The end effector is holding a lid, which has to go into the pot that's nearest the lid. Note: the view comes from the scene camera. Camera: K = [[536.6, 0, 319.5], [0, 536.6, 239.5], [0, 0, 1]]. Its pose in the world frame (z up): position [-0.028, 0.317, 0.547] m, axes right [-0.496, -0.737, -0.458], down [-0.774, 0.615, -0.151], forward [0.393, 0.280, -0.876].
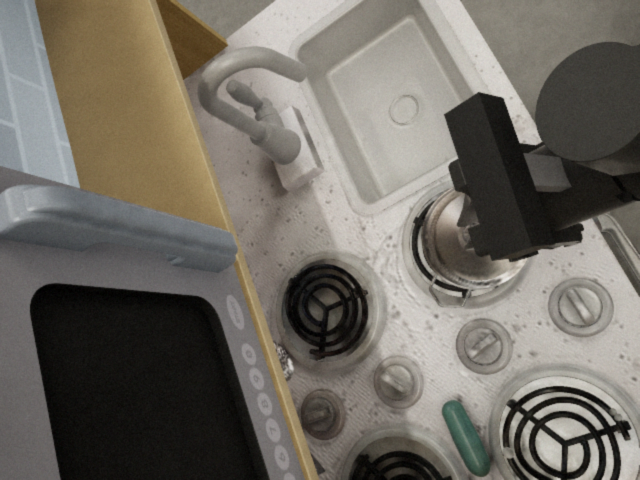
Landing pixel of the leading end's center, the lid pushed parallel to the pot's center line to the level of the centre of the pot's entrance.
(479, 236)
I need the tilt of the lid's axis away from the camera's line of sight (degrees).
15 degrees
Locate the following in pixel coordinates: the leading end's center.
(478, 235)
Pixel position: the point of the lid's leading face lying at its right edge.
(533, 230)
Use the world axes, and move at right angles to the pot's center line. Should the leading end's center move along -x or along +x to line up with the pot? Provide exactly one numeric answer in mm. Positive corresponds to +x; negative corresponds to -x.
4.4
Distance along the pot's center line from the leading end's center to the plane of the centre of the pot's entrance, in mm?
Unclear from nearly end-on: probably 0 to 19 mm. A look from the side would settle it.
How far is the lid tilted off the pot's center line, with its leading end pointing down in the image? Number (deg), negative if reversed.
-4
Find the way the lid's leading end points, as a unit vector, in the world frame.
[0.02, -0.09, -1.00]
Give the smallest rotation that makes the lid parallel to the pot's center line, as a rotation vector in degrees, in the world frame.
[5, 1, 0]
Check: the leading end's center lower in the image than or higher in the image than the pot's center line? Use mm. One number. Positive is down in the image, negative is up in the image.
2.7
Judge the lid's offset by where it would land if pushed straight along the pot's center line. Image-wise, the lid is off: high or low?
Low
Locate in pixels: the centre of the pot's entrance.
(475, 234)
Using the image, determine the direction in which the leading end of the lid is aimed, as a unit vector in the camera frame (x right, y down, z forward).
[0.51, 0.08, 0.86]
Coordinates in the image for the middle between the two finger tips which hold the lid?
(464, 237)
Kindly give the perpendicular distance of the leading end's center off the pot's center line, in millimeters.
4.7 mm
